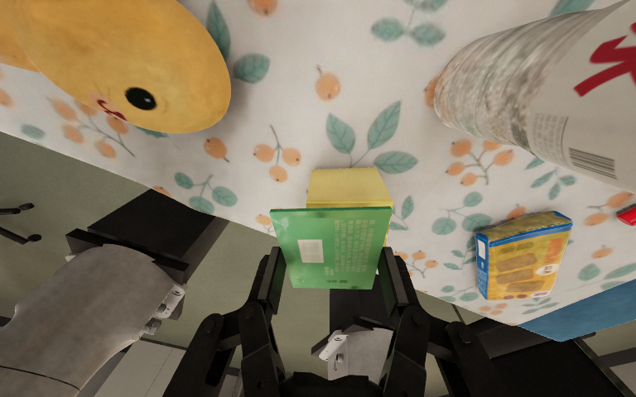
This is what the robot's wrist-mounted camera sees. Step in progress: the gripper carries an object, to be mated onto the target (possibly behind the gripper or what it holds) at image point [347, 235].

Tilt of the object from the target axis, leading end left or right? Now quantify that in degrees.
Right, 1°

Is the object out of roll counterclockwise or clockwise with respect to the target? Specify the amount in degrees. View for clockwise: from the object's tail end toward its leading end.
0°

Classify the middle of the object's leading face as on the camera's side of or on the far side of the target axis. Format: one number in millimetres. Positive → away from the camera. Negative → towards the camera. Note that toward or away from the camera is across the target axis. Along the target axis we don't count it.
-13.1

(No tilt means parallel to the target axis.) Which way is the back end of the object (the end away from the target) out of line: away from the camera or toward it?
Away from the camera

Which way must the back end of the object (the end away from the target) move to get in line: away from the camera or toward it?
Toward it

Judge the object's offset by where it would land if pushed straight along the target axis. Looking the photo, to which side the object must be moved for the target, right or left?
Right

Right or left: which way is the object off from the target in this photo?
It's off to the left.

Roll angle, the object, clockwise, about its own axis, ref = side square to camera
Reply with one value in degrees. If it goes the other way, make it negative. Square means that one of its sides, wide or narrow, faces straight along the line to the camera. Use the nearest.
-2

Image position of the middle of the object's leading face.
(330, 254)

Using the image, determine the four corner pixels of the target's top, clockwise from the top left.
(305, 203), (394, 202), (382, 261), (311, 260)

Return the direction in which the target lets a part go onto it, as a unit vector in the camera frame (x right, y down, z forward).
[0.06, -0.54, 0.84]

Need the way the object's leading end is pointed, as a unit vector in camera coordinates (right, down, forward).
[0.05, -0.64, 0.76]

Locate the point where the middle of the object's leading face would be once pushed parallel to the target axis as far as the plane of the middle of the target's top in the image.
(330, 224)
